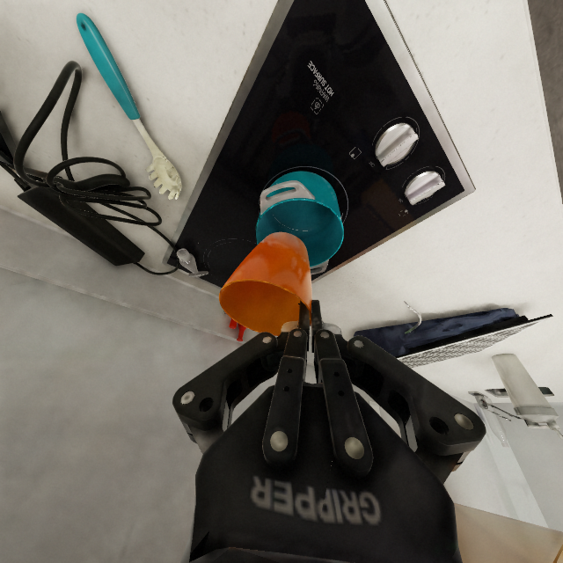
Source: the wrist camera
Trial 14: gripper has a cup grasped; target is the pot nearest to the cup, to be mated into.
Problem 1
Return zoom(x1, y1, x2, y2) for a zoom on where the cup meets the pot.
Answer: zoom(150, 90, 420, 360)
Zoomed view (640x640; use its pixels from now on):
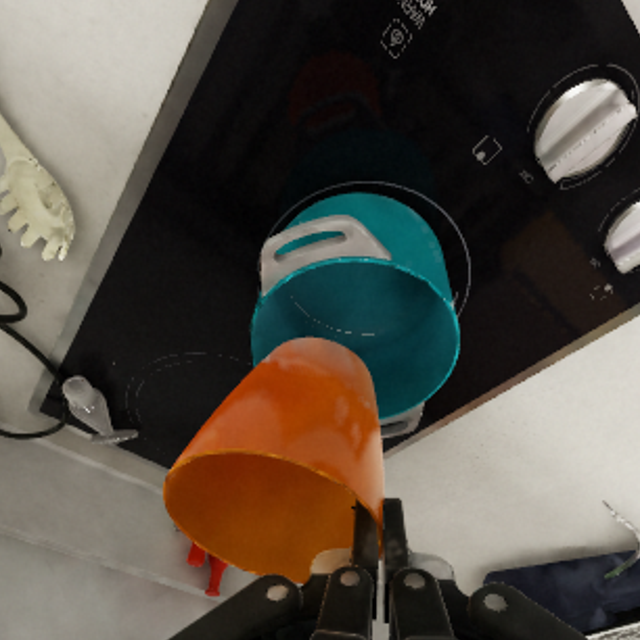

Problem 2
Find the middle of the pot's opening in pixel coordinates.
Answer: [351, 354]

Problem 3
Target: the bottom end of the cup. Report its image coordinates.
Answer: [317, 383]

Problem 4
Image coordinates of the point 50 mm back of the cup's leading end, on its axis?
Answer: [290, 465]

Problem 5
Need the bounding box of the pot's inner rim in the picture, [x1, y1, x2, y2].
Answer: [251, 262, 456, 420]

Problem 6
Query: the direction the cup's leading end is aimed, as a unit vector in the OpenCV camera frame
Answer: [0.22, -0.73, 0.65]

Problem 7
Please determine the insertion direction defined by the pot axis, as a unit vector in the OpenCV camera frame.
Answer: [0.08, -0.80, 0.59]

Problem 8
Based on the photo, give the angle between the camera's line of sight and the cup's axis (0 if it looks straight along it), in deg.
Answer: 41.1 deg

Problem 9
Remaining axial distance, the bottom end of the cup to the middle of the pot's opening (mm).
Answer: 44.9 mm

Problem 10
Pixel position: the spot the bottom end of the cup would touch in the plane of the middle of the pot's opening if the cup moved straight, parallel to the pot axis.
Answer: [324, 321]

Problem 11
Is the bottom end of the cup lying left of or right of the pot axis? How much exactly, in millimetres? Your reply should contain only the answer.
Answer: Left, 15.6 mm

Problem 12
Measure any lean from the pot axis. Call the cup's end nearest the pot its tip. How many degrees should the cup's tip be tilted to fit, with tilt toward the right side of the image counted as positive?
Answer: -8.1°

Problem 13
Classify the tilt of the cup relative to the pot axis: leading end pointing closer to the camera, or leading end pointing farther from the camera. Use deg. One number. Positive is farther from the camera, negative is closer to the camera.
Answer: 4.9

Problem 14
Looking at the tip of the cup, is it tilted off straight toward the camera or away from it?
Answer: Away

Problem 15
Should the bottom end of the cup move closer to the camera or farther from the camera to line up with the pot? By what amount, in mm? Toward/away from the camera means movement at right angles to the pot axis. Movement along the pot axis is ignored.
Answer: Farther, 20.6 mm

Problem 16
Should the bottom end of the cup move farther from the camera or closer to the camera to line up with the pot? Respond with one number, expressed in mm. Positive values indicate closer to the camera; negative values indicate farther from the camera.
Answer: -20.6
